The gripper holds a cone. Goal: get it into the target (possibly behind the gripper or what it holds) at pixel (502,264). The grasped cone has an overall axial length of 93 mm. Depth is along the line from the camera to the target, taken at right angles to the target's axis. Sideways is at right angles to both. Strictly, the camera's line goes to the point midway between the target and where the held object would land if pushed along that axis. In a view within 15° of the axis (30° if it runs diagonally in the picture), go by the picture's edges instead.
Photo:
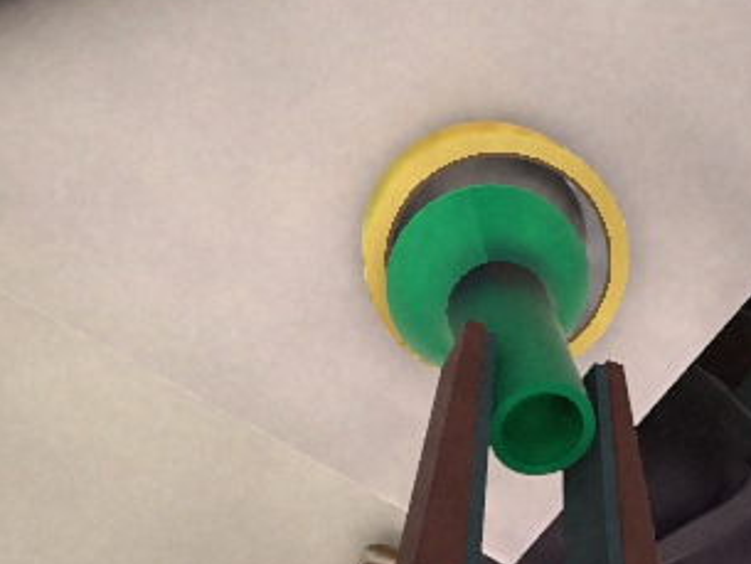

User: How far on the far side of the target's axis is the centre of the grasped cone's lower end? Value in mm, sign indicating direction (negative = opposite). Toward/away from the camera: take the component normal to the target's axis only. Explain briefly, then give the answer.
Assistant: Leading end at (488, 284), target at (502, 264)
Gap along the axis ≈ 9.8 mm
Pushed straight in, it lands at (485, 275)
Its miss has a component of 2.0 px to the far side
Scale that way ≈ 2.66 px/mm
Offset = 2.0 / 2.66 = 0.8 mm
=> +0.8
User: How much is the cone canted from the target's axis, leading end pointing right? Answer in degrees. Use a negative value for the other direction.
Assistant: +2
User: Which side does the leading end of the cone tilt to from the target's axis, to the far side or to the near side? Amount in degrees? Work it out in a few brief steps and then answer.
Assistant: If it were straight, the cone would be seen about 20° from end-on
It's seen about 22° from end-on
Its back end leans 22 - 20 = 2° to the far side, so its leading end points to the near side
=> 2° to the near side
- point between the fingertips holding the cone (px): (530, 376)
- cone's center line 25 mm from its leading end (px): (498, 312)
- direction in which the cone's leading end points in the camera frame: [-0.15, -0.34, 0.93]
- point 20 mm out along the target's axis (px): (512, 281)
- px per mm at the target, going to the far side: 2.7
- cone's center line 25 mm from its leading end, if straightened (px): (500, 309)
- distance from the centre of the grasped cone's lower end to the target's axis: 7.4 mm
